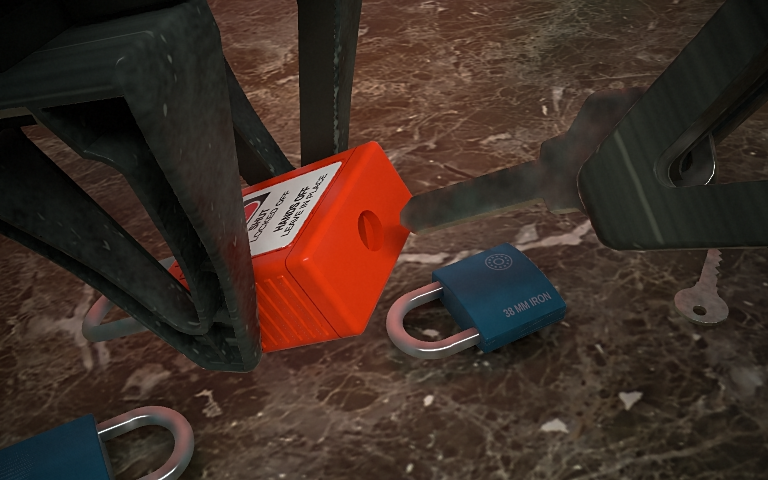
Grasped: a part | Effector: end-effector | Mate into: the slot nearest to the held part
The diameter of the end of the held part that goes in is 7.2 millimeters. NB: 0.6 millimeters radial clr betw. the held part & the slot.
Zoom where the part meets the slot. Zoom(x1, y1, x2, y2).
zoom(320, 100, 580, 360)
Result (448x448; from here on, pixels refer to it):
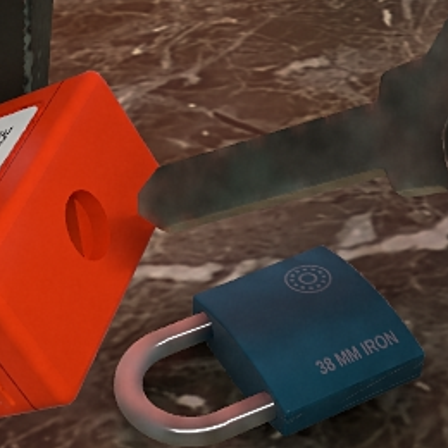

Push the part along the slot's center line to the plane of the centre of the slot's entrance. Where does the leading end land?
(79, 224)

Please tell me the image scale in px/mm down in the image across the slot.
8.8

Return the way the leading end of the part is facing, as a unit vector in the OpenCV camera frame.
[-0.80, 0.22, 0.56]

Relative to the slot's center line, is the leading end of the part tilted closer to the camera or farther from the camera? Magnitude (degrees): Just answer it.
0°

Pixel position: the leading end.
(142, 206)

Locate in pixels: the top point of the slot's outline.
(77, 189)

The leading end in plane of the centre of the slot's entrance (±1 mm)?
No

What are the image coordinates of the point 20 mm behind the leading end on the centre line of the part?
(303, 159)

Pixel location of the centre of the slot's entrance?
(87, 225)

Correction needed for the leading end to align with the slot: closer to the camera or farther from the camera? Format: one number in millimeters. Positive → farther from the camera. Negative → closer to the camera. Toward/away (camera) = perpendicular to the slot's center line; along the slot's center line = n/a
1.6
